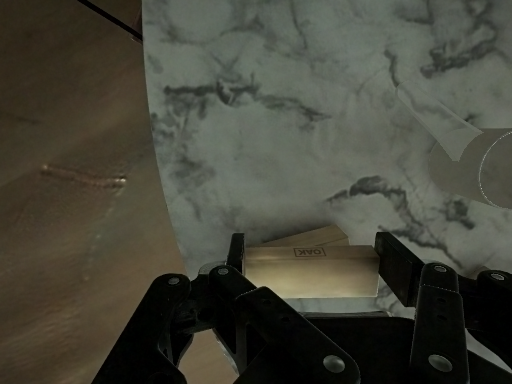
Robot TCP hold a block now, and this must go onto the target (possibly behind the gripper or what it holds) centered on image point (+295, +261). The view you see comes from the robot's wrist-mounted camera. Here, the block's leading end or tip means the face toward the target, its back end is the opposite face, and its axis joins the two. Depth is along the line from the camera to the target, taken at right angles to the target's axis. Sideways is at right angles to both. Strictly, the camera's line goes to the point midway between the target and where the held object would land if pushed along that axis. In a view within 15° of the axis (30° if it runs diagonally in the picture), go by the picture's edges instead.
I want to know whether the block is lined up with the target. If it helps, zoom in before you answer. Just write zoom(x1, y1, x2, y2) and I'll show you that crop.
zoom(180, 144, 420, 384)
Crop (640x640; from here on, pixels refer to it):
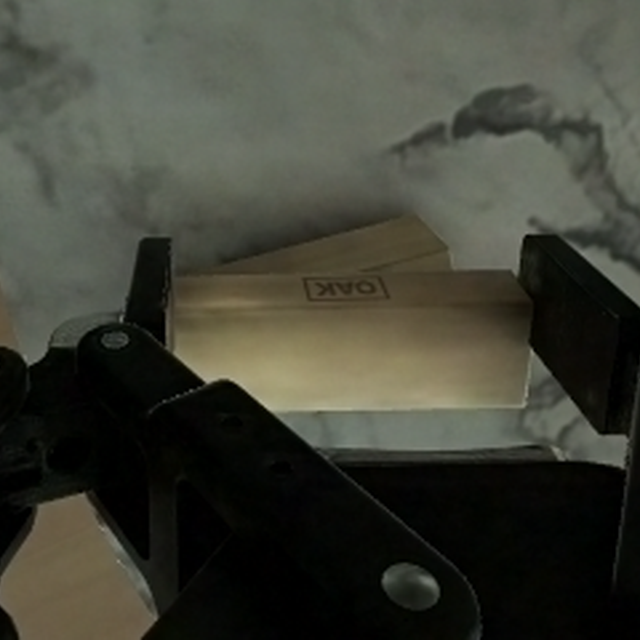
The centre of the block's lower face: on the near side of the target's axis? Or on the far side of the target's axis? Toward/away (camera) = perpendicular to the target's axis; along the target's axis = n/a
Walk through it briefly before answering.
Leading end at (337, 322), target at (308, 314)
Gap along the axis ≈ 14.9 mm
Pushed straight on, it lands at (323, 293)
Its miss has a component of 13.5 px to the near side
Scale that way ≈ 3.78 px/mm
Offset = 13.5 / 3.78 = 3.6 mm
So: near side
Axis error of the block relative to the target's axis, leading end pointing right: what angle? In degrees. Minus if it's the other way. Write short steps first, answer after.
Leading end at (337, 322)
10 mm back along its center line: (345, 348)
If it were straight, that would be at (347, 344)
The difference has a component of 3.8 px left
At about 4.78 px/mm, that's 3.8 / 4.78 = 0.8 mm
Its back end leans asin(0.8 / 10) = 5° that way, so its leading end points right
So: 5
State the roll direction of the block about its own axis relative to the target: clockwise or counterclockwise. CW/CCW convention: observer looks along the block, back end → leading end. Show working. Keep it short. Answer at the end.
Across its leading end, its midline runs from (167, 325) to (506, 318)
Matched to the target, that would run from (173, 358) to (505, 284)
So it's rolled about 13° clockwise
So: clockwise
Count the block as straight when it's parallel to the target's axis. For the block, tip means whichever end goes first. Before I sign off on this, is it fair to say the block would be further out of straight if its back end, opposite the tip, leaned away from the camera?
Yes
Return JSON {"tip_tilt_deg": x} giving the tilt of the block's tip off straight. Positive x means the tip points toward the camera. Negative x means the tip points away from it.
{"tip_tilt_deg": 3}
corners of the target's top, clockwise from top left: (151, 325), (451, 247), (462, 303), (167, 380)
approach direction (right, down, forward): [-0.06, -0.22, 0.97]
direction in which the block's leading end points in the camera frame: [-0.01, -0.31, 0.95]
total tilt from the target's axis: 6 degrees
